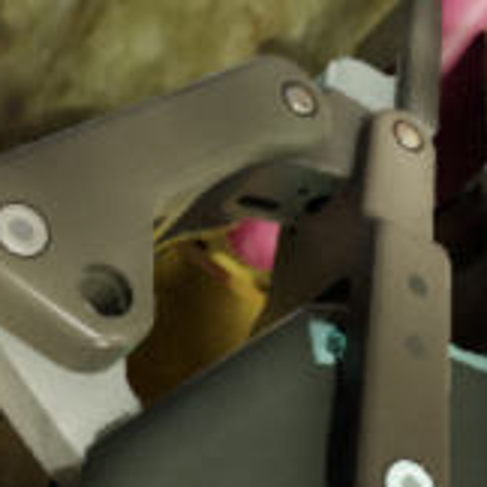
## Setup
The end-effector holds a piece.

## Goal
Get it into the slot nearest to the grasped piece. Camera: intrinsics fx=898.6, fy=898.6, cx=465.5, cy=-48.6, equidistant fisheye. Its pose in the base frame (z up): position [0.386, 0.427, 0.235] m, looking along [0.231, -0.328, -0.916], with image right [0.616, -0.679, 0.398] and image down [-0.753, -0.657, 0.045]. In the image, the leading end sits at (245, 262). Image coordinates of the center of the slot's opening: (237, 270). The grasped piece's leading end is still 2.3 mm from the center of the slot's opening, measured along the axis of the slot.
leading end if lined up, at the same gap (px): (244, 262)
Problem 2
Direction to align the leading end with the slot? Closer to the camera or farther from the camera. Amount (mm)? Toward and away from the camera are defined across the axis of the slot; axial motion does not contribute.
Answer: Can't tell exactly from this view: somewhere between 5 mm closer and 9 mm farther. A closer look or another angle would help.
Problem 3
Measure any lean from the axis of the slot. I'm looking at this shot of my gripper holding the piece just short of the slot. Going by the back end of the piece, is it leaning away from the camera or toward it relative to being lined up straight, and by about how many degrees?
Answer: Toward the camera, 12°
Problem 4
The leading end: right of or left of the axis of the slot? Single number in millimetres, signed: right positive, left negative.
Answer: 0
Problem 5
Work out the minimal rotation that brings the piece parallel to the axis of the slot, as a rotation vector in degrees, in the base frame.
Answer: [0, 12, -4]
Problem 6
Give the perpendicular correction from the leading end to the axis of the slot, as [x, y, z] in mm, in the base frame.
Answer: [0.0, 0.3, 0.3]
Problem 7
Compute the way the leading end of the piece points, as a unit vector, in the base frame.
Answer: [-0.98, -0.07, -0.20]
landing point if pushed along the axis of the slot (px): (238, 270)
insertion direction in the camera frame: [-0.62, 0.75, -0.23]
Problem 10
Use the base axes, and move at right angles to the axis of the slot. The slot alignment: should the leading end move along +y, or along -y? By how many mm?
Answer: 0 mm
